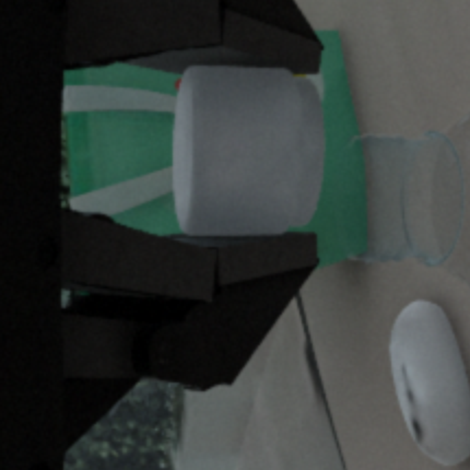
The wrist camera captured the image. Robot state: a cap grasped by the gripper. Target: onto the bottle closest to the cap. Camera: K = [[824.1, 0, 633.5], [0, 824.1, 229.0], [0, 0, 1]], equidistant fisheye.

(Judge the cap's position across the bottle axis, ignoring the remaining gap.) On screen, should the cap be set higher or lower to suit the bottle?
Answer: lower
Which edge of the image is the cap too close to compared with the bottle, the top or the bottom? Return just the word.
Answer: top
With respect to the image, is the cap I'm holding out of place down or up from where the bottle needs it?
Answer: up
